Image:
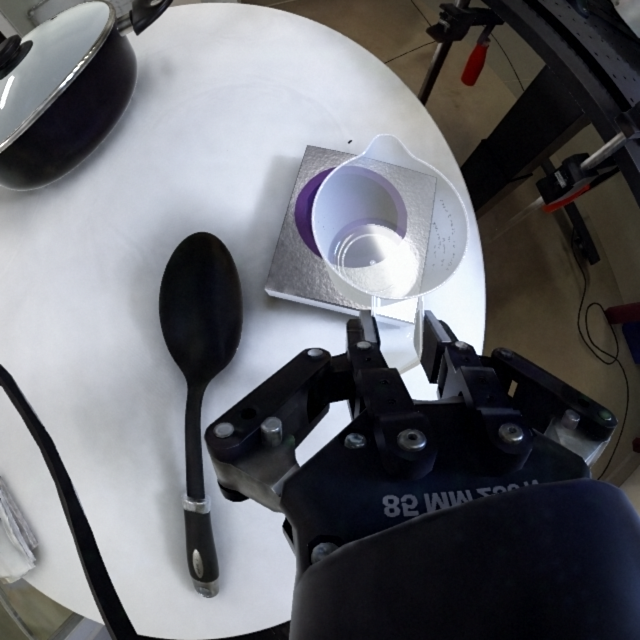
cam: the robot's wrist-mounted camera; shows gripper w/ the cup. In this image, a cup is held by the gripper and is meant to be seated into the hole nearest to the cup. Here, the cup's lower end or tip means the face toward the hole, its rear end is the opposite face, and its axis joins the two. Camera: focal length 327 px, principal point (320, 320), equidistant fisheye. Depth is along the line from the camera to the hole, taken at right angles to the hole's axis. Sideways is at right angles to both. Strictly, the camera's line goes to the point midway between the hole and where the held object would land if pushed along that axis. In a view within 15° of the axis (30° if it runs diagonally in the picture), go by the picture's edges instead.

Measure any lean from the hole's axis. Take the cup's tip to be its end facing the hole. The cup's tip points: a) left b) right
b

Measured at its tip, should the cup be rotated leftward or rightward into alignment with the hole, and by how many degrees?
Leftward, 3°

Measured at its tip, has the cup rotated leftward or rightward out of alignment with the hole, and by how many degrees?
Rightward, 3°

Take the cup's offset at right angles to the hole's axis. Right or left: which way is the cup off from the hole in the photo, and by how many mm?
Right, 29.5 mm

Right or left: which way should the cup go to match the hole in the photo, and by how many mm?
Left, 29.5 mm

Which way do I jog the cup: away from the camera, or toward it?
away

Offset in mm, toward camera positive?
33.0 mm
